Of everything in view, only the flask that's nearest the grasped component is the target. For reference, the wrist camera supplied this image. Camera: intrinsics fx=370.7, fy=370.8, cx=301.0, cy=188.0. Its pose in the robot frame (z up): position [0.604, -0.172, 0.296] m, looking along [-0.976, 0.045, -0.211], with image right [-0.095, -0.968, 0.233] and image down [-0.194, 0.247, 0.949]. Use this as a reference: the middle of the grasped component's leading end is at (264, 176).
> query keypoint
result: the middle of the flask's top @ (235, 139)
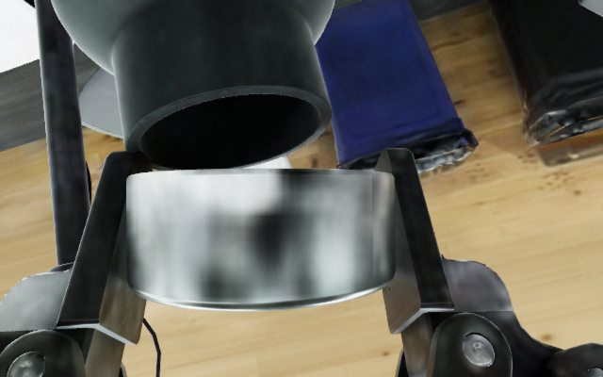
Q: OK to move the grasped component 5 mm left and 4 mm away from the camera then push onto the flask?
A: No. Swing the grasped component's rear end 12° right and 13° towards the camera, pivoting on its leading end. Then make that move, and push it straight on.
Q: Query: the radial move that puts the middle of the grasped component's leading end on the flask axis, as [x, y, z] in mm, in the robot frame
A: [-3.3, 5.6, 0.0]
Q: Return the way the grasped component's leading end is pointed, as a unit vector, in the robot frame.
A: [0.18, -0.24, -0.96]
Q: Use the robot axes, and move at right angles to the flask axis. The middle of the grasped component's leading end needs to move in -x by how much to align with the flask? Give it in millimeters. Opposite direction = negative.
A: 3
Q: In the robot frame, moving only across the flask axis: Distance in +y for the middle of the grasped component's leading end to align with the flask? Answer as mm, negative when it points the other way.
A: 6
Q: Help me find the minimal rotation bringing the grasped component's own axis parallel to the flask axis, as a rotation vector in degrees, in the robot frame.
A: [14, 10, 0]
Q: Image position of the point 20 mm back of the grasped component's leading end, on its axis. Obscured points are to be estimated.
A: (265, 265)
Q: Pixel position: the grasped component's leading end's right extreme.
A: (386, 176)
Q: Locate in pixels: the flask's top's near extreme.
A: (220, 90)
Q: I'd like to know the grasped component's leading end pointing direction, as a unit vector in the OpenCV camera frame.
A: [-0.01, -1.00, 0.02]
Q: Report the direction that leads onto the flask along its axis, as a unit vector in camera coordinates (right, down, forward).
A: [-0.23, -0.95, 0.21]
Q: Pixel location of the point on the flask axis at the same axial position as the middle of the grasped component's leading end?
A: (244, 185)
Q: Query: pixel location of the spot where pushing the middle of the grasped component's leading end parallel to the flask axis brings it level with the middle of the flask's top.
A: (254, 129)
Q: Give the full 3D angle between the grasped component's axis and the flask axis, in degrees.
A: 17°
